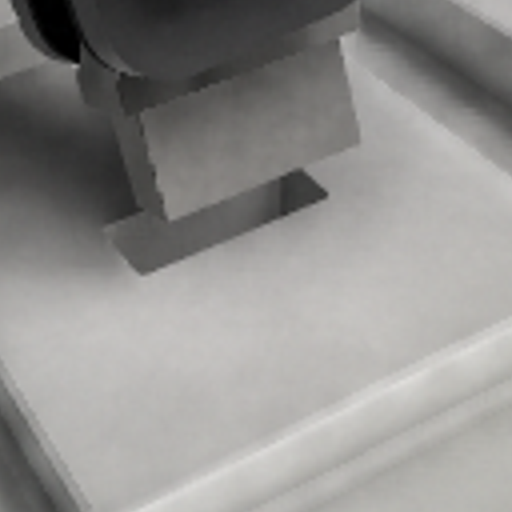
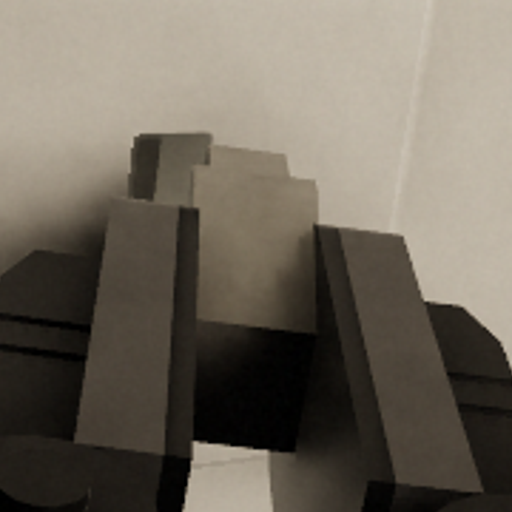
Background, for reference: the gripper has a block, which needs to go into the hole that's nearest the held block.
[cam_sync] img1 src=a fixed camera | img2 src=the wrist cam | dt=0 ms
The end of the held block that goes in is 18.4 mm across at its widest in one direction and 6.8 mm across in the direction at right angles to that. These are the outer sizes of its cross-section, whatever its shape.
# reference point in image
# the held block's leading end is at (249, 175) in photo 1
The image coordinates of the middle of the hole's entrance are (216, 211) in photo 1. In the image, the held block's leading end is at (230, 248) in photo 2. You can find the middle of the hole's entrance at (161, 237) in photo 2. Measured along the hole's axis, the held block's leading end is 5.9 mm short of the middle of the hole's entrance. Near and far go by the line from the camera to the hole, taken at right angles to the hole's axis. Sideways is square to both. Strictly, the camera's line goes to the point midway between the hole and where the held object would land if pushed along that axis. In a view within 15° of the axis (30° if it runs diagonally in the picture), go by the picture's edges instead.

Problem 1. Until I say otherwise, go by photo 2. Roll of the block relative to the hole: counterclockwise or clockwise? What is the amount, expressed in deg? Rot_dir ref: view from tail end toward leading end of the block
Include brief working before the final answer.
Across its leading end, its midline runs from (191, 243) to (269, 253)
Matched to the hole, that would run from (191, 244) to (269, 252)
So it's rolled about 1° clockwise
=> clockwise, 1 degree
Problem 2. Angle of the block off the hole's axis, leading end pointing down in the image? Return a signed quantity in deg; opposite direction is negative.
-16
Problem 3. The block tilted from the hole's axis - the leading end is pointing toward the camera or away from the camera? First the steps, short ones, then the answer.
Leading end at (230, 248)
20 mm back along its center line: (239, 352)
If it were straight, that would be at (346, 350)
The difference has a component of 63.0 px toward the camera
At about 10.21 px/mm, that's 63.0 / 10.21 = 6.2 mm
Its tail end leans asin(6.2 / 20) = 18° that way, so its leading end points away from the camera
=> away
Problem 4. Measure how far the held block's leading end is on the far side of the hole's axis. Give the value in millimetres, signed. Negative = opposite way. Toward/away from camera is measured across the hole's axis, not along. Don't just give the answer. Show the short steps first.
Photo 2: leading end at (230, 248), hole at (161, 237)
Photo 1: leading end at (249, 175), hole at (216, 211)
Let g be the gap along the axis, d the offset away from photo 2's camera, and s the offset downward in photo 2
s ≈ -3.4 mm
In photo 2 it looks 5.0 mm out along the axis: 0.56 g + 0.83 d + 0.02 s = 5.0
In photo 1 it looks 2.9 mm out along the axis: 0.77 g - 0.62 d + 0.13 s = 2.9
Solving: g = 6.0 mm, d = 2.1 mm
=> +2.1
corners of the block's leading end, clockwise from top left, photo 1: (137, 207), (320, 133), (362, 143), (168, 222)
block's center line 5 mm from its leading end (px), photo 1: (234, 119)
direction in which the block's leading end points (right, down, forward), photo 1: [0.28, 0.89, 0.36]
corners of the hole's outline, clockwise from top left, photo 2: (134, 135), (213, 132), (187, 333), (111, 340)
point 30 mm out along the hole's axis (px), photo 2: (328, 395)
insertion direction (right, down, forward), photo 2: [-0.43, -0.34, 0.84]
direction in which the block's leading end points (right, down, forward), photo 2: [-0.02, -0.33, 0.94]
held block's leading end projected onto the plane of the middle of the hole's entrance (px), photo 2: (201, 222)
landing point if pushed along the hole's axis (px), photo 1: (250, 229)
